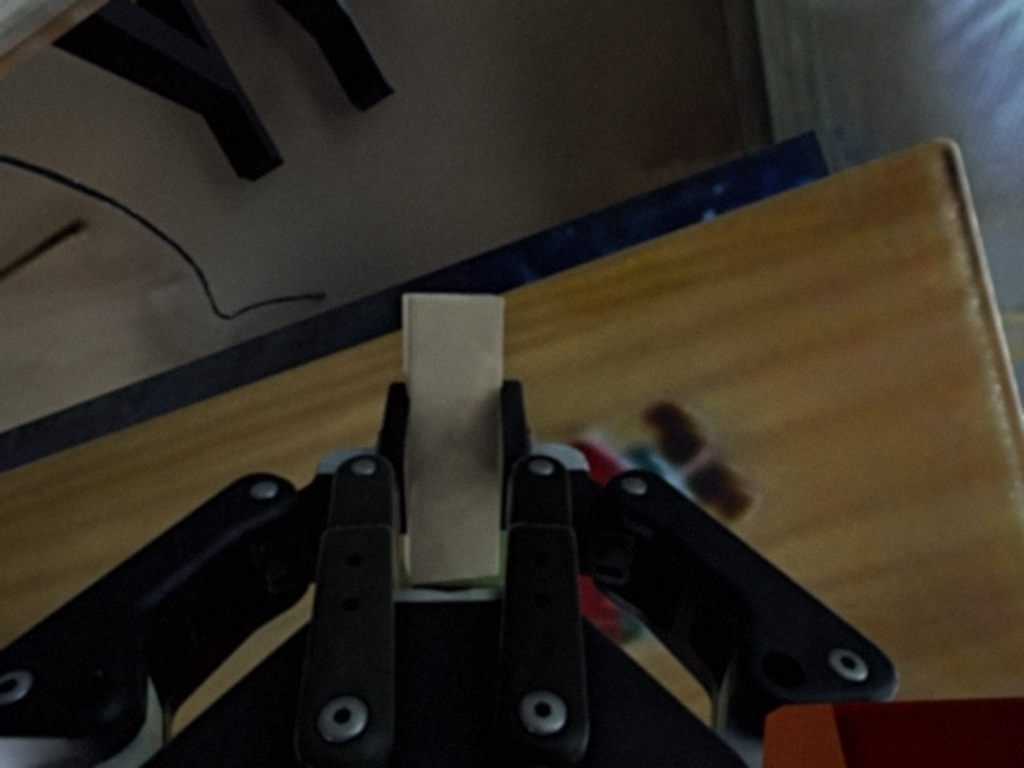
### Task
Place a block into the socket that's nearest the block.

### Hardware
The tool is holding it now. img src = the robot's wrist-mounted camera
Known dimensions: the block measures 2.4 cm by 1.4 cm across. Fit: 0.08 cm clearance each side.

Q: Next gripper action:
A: Turn the block 18° clockwise, as seen from its rear end. Then guide it straight in.
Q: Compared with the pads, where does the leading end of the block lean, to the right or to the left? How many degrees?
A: 0°
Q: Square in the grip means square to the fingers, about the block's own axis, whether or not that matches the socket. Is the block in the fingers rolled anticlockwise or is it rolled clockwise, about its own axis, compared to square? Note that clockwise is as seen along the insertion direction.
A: anticlockwise
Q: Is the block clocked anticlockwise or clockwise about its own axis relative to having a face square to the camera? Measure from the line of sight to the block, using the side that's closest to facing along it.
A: anticlockwise
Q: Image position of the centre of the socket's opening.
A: (452, 598)
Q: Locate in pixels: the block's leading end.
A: (450, 568)
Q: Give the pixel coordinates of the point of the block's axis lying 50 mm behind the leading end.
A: (451, 391)
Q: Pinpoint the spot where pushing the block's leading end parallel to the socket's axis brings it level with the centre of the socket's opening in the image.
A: (450, 599)
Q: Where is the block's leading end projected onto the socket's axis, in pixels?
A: (452, 568)
